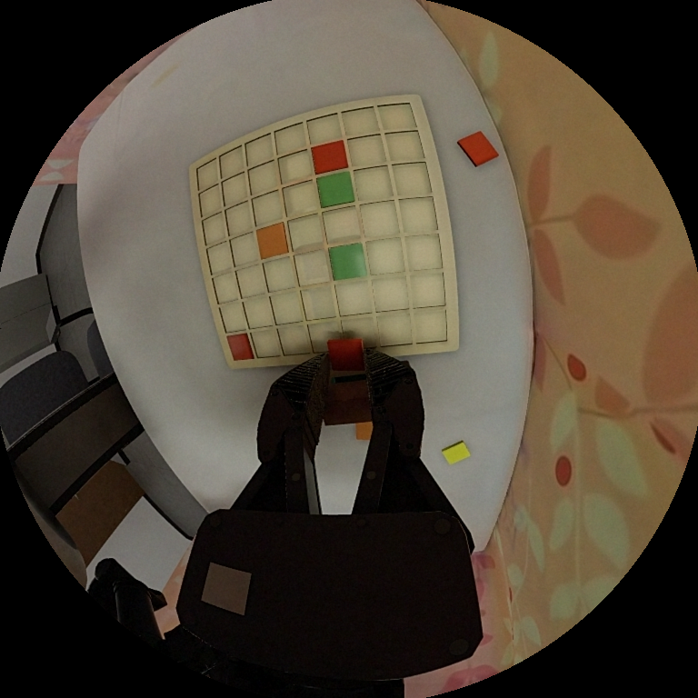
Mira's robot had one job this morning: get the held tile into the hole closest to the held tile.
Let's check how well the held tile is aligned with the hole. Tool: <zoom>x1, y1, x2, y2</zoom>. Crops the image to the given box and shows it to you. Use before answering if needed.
<zoom>300, 300, 400, 400</zoom>
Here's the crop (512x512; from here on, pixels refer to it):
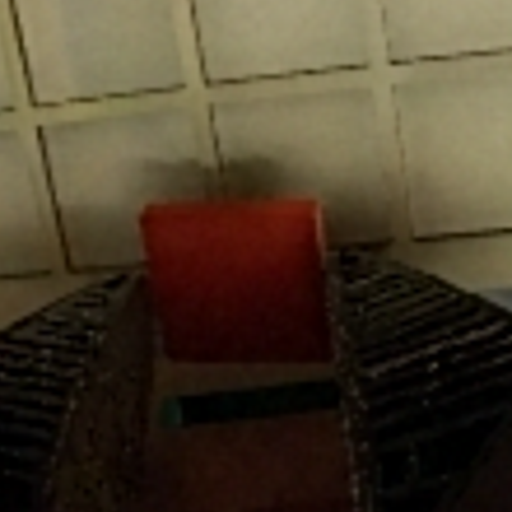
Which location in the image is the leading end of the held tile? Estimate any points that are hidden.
(251, 354)
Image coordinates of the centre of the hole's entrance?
(276, 400)
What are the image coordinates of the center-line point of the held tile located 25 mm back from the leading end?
(227, 208)
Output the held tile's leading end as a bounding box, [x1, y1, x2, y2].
[168, 347, 337, 361]
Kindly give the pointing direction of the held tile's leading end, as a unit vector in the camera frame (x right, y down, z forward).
[0.14, 0.85, 0.51]
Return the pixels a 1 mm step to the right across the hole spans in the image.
6.6
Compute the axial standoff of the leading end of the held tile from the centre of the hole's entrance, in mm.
7.8 mm
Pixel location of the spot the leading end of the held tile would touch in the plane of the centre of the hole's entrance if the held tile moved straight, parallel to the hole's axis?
(259, 400)
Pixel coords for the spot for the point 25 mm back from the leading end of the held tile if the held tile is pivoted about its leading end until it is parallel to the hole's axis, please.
(225, 196)
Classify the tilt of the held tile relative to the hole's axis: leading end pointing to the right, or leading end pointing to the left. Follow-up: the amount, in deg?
0°
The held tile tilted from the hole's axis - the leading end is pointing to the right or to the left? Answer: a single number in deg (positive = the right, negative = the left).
0
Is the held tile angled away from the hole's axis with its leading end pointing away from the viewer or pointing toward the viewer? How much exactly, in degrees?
Away, 10°
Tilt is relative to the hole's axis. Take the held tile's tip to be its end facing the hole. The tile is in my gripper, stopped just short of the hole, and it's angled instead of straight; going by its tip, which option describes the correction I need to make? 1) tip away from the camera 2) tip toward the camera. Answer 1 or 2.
2
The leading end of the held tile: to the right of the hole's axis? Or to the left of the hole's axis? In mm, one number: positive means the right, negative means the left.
-2.5
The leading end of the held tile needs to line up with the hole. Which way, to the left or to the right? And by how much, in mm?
Right, 2.5 mm
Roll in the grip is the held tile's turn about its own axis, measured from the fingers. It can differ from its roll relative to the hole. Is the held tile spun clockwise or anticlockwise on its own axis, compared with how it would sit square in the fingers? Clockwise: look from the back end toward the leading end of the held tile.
Clockwise
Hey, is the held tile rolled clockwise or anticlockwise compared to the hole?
Clockwise
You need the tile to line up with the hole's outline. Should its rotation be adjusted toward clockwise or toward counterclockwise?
It should be adjusted toward counterclockwise.
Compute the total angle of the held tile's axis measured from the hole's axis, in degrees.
10°
